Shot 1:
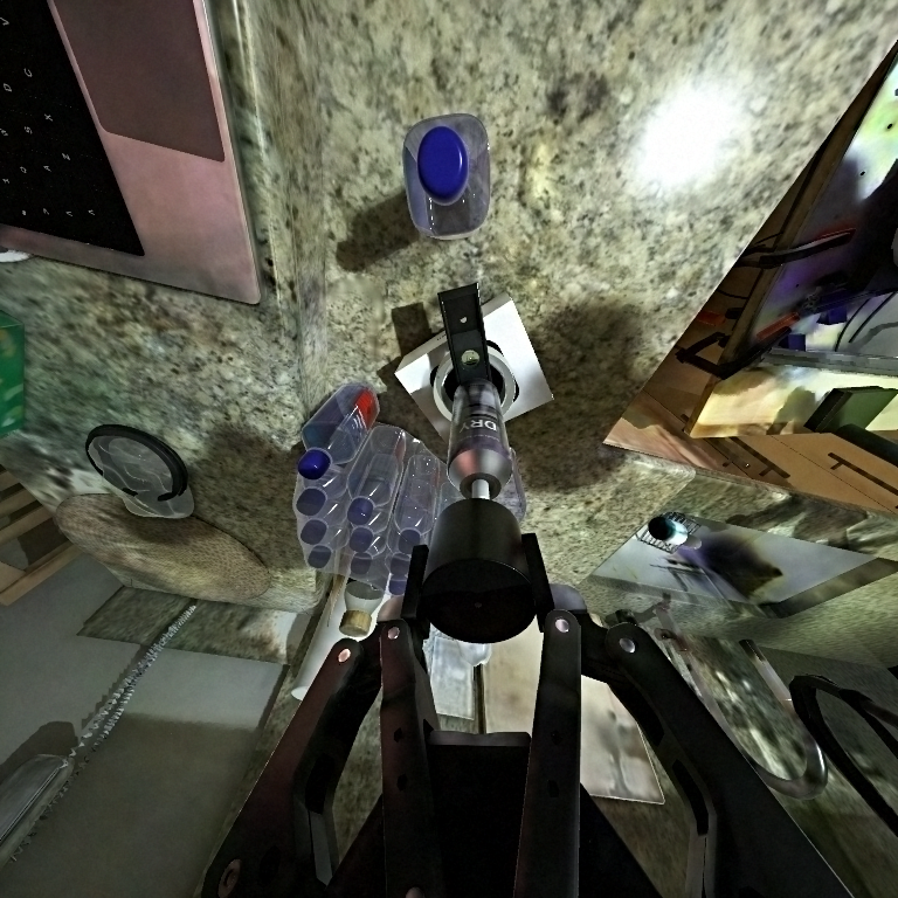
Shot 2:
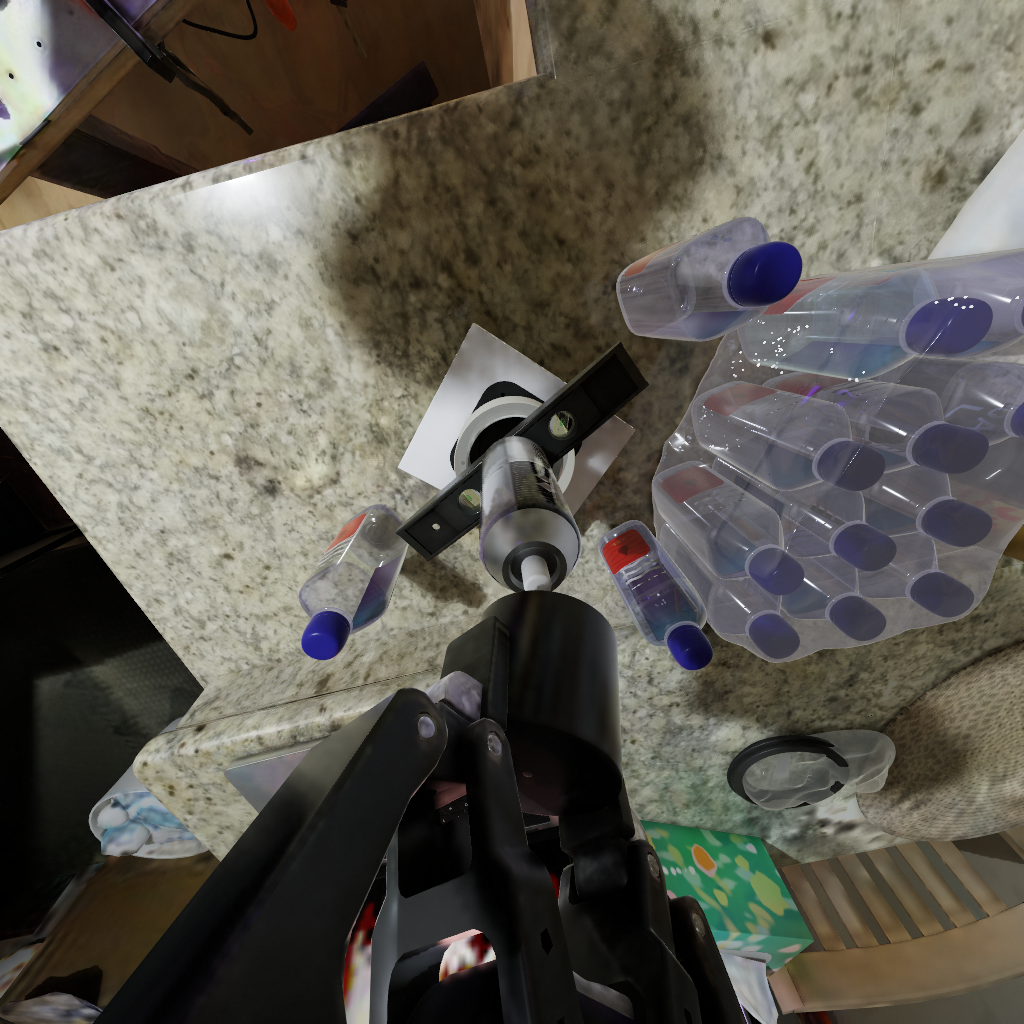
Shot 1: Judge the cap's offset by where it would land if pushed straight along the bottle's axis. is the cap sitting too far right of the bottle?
no
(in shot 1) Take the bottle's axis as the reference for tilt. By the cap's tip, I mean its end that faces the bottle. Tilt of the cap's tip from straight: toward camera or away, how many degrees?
Away, 16°
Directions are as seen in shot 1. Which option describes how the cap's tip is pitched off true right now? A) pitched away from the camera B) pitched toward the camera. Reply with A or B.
A
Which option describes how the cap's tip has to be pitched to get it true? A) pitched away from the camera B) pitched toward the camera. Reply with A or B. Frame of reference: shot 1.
B
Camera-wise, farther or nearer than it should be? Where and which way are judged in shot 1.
Nearer
